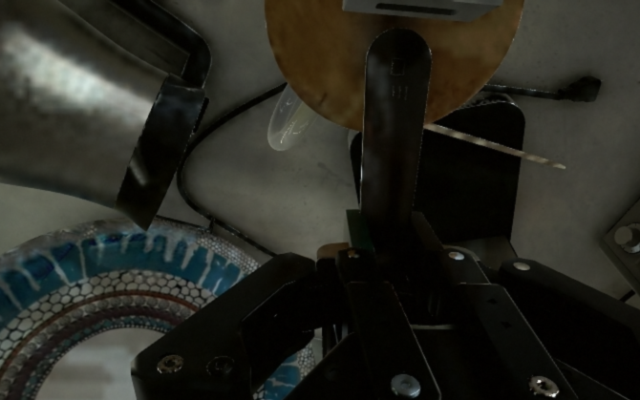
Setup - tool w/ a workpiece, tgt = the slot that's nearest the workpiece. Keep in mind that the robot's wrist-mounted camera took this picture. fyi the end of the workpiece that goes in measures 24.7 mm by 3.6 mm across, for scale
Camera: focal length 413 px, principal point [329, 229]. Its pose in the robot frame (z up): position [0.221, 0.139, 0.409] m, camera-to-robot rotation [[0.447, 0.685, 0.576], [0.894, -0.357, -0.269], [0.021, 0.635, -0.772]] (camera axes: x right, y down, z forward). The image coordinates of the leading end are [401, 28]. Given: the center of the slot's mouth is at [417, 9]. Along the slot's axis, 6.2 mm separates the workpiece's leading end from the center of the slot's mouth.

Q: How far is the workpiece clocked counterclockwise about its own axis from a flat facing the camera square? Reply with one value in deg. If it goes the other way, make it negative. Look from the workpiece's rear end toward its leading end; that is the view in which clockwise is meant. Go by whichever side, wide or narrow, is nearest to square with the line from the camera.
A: -11.5
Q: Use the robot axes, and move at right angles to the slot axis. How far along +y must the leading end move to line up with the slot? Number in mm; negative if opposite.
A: 4
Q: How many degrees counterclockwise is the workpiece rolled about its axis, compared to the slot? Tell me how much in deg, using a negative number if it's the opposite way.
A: 0.1
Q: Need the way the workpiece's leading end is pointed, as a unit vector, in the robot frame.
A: [-0.73, 0.46, -0.51]
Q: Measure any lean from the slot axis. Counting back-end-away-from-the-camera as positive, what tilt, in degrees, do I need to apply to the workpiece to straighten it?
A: 7.0 degrees
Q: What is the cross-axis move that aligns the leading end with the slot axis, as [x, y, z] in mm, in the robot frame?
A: [1.1, 4.2, 3.0]
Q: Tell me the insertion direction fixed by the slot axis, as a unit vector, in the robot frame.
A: [-0.78, 0.48, -0.40]
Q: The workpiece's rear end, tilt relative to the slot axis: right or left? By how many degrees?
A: 1.1° right
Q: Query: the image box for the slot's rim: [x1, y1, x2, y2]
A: [374, 2, 462, 15]
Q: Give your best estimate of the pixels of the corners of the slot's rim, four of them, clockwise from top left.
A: [378, 2], [462, 10], [453, 15], [374, 8]
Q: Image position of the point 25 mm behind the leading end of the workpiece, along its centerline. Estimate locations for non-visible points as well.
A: [395, 99]
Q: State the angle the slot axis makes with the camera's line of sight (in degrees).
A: 77.4
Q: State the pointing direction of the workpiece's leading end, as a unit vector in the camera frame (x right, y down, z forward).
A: [0.07, -0.99, -0.15]
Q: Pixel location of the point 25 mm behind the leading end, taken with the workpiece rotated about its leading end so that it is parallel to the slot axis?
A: [394, 99]
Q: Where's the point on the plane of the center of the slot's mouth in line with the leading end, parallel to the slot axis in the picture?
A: [403, 10]
